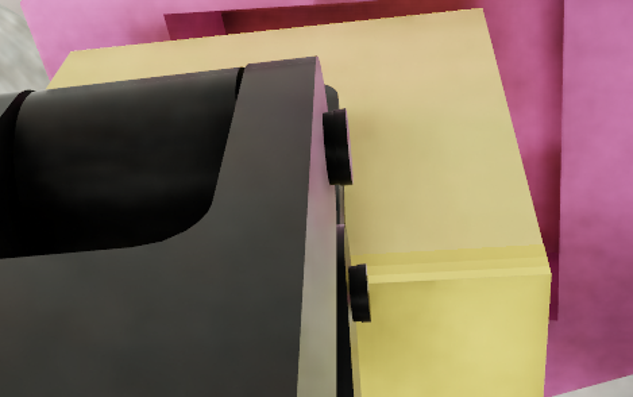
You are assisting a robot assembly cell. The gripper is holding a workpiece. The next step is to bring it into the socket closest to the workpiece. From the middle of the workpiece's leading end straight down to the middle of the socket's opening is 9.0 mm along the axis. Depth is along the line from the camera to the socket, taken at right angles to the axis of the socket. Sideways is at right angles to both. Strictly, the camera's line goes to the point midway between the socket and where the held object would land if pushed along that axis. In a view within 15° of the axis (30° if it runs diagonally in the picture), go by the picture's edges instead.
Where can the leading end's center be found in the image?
(296, 200)
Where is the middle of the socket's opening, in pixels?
(370, 176)
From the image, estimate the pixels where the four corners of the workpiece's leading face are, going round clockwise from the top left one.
(70, 51), (482, 7), (482, 321), (164, 337)
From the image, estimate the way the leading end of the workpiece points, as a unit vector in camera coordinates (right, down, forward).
[0.08, -0.63, 0.78]
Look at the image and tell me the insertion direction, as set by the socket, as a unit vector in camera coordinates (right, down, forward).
[0.31, -0.62, 0.72]
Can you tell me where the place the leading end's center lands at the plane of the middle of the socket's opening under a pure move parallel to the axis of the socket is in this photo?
(310, 175)
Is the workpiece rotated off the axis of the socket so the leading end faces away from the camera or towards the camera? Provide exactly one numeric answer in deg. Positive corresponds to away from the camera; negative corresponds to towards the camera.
6
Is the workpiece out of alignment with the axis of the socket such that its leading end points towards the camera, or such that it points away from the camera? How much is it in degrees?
6° away
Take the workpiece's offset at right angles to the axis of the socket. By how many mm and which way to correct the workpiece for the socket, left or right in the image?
11 mm right
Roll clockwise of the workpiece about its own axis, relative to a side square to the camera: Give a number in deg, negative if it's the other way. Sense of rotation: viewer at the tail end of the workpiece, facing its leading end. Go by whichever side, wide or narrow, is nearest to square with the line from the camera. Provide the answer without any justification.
-15
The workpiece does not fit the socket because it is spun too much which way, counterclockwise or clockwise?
clockwise
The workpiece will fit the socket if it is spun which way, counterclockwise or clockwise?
counterclockwise
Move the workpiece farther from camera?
No
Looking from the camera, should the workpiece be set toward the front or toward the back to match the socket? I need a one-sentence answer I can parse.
It should be set toward the front.
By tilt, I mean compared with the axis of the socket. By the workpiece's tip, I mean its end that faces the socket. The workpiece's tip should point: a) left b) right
b
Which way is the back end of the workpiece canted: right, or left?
It's canted right.
